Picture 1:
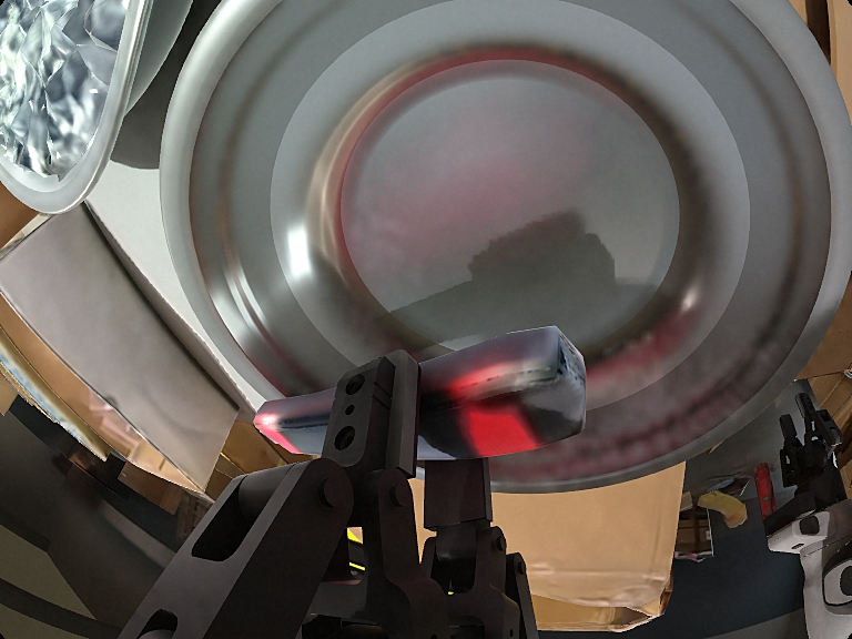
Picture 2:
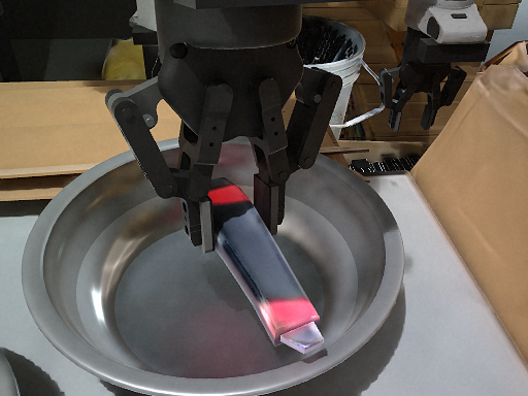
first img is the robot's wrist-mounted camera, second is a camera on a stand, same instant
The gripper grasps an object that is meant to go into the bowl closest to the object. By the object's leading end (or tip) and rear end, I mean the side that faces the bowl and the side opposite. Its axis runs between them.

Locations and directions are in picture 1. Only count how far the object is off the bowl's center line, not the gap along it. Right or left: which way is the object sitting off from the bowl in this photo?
left
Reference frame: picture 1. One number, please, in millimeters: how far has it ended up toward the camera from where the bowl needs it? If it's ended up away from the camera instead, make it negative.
-28 mm
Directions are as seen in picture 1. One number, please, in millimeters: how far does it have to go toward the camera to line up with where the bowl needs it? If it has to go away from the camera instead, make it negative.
+28 mm
